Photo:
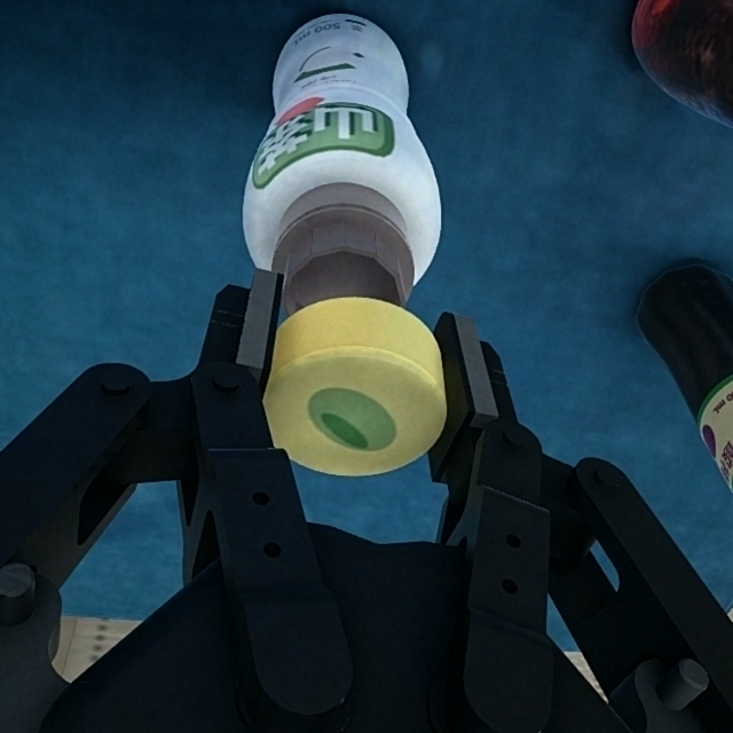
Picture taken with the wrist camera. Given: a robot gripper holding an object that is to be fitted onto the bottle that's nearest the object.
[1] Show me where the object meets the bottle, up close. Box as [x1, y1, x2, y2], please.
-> [130, 160, 540, 570]
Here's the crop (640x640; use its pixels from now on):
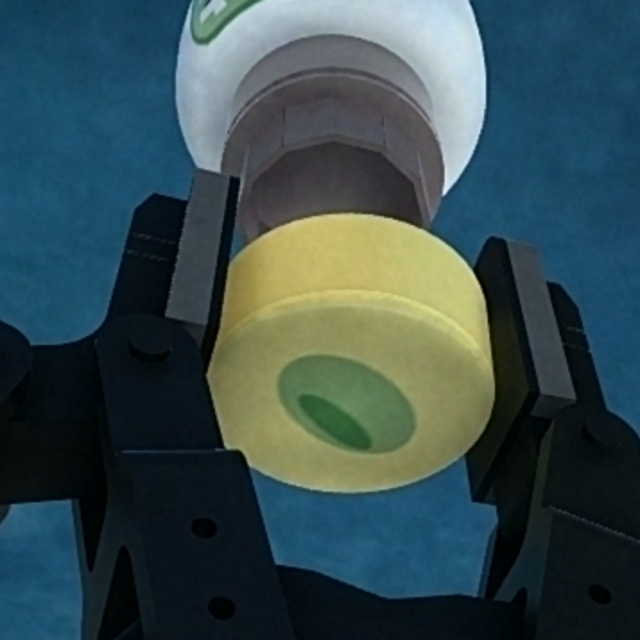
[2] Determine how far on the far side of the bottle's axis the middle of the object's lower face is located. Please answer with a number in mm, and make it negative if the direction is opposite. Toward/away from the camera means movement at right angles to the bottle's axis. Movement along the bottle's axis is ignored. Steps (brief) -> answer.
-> Leading end at [349, 315], bottle at [332, 221]
Gap along the axis ≈ 36.7 mm
Pushed straight on, it lands at [345, 191]
Its miss has a component of 30.0 px to the near side
Scale that way ≈ 4.96 px/mm
Offset = 30.0 / 4.96 = 6.0 mm
Final answer: -6.0
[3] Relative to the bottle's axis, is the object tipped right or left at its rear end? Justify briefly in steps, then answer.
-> Leading end at [349, 315]
10 mm back along its center line: [348, 364]
If it were straight, that would be at [350, 357]
The difference has a component of 2.1 px left
At about 7.11 px/mm, that's 2.1 / 7.11 = 0.3 mm
Its rear end leans asin(0.3 / 10) = 2° that way, so its leading end points right
Final answer: left
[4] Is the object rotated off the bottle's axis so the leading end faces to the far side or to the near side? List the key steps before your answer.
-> Leading end at [349, 315]
10 mm back along its center line: [348, 364]
If it were straight, that would be at [350, 357]
The difference has a component of 7.6 px to the far side
At about 5.59 px/mm, that's 7.6 / 5.59 = 1.4 mm
Its rear end leans asin(1.4 / 10) = 8° that way, so its leading end points to the near side
Final answer: near side
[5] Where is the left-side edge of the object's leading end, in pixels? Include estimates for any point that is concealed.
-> [212, 315]
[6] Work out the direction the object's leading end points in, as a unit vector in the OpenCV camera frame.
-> [0.00, -0.69, 0.72]
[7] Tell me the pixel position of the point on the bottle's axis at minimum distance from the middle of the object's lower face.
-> [334, 348]
